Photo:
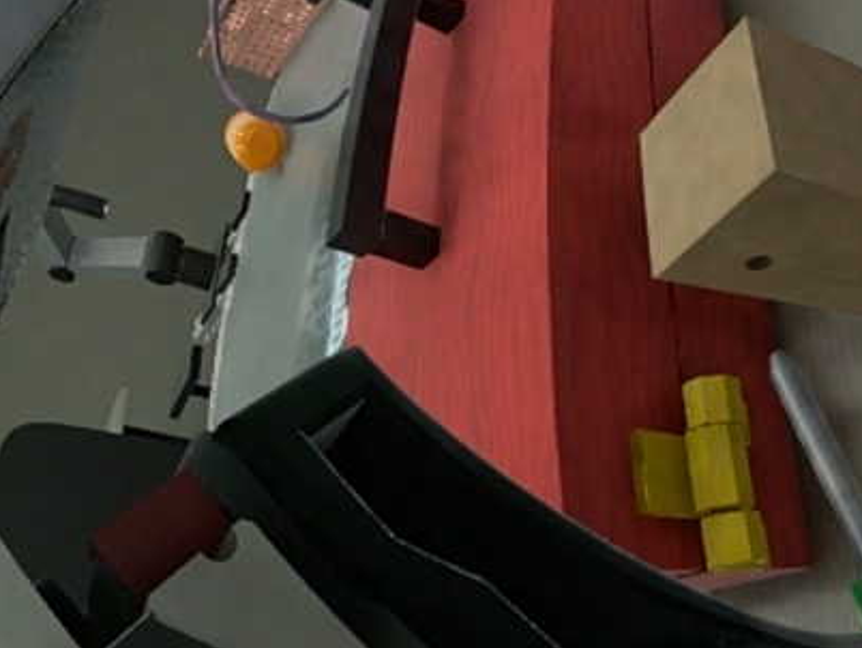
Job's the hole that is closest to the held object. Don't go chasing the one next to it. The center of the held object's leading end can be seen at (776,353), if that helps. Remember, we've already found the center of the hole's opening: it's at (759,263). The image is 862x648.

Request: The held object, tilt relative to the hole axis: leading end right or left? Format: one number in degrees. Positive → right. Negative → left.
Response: -14.3
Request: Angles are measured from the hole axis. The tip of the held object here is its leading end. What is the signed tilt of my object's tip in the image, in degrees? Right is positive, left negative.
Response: -14.3°
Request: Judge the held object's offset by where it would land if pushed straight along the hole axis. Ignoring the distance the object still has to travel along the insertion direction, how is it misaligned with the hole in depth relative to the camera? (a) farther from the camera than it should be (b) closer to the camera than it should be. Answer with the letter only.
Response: b
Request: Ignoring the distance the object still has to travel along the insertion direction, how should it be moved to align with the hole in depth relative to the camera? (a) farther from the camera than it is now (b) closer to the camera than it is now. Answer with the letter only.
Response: a
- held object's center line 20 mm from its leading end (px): (818,440)
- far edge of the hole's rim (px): (760,269)
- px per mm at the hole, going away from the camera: 2.1
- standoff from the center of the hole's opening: 0.0233 m
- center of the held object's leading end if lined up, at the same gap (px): (776,361)
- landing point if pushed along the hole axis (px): (758,253)
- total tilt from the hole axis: 14.4 degrees
